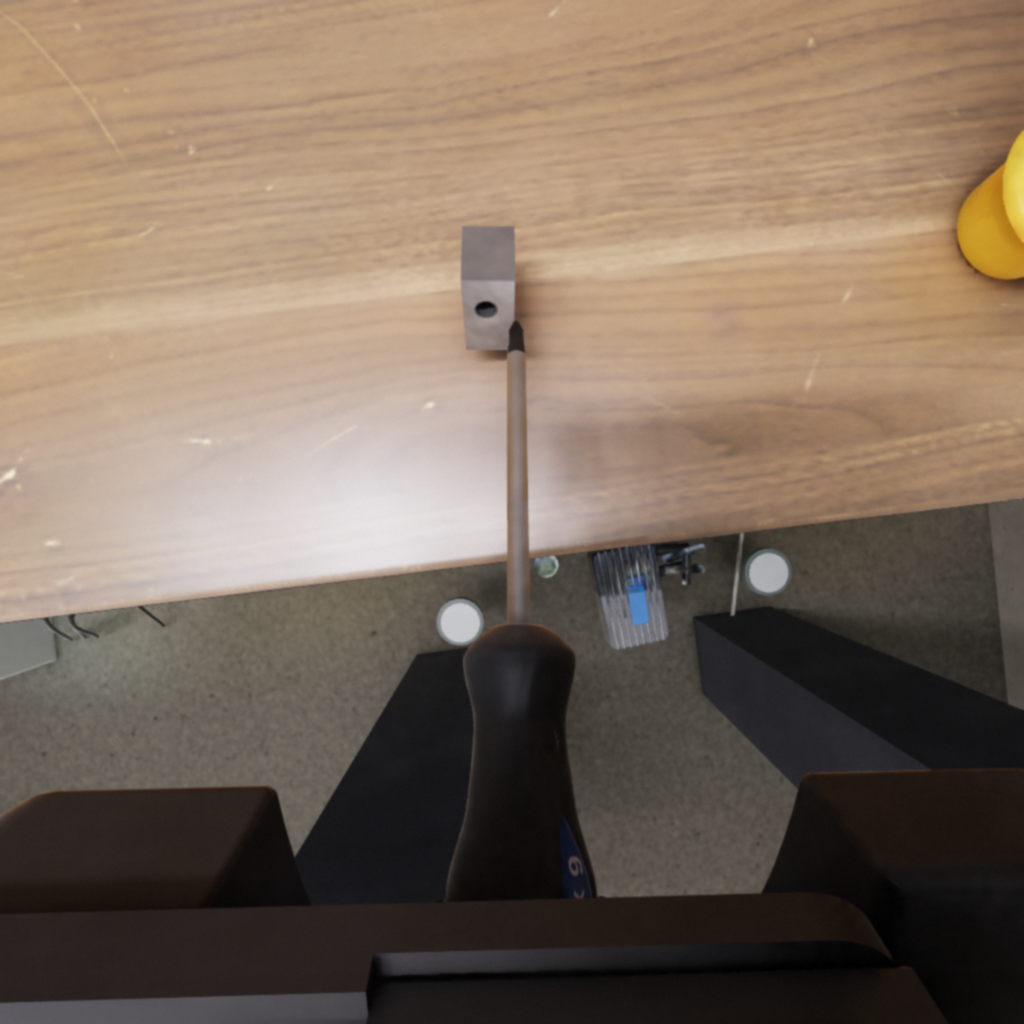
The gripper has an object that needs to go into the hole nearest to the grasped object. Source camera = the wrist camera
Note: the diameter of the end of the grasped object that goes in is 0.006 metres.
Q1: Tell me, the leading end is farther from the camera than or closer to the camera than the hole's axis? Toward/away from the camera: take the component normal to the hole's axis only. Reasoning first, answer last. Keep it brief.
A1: Leading end at (516, 322), hole at (485, 309)
Gap along the axis ≈ 2.3 mm
Pushed straight in, it lands at (515, 316)
Its miss has a component of 7.2 px farther from the camera
Scale that way ≈ 2.21 px/mm
Offset = 7.2 / 2.21 = 3.3 mm
=> Farther
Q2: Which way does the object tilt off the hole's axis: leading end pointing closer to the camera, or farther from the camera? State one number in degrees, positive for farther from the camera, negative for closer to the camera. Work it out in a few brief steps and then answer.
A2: If it were straight, the object would be seen about 47° from end-on
It's seen about 49° from end-on
Its rear end leans 49 - 47 = 2° farther from the camera, so its leading end points closer to the camera
=> -2
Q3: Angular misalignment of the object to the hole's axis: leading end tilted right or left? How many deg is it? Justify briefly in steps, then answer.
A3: Leading end at (516, 322)
50 mm back along its center line: (516, 455)
If it were straight, that would be at (518, 453)
The difference has a component of 1.7 px left
At about 3.41 px/mm, that's 1.7 / 3.41 = 0.5 mm
Its rear end leans asin(0.5 / 50) = 1° that way, so its leading end points right
=> 1 degree right
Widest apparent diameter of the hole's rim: 21 px
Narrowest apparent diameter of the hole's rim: 15 px
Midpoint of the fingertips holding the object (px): (515, 917)
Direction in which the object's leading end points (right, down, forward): [0.00, -0.91, 0.41]
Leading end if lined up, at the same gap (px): (485, 314)
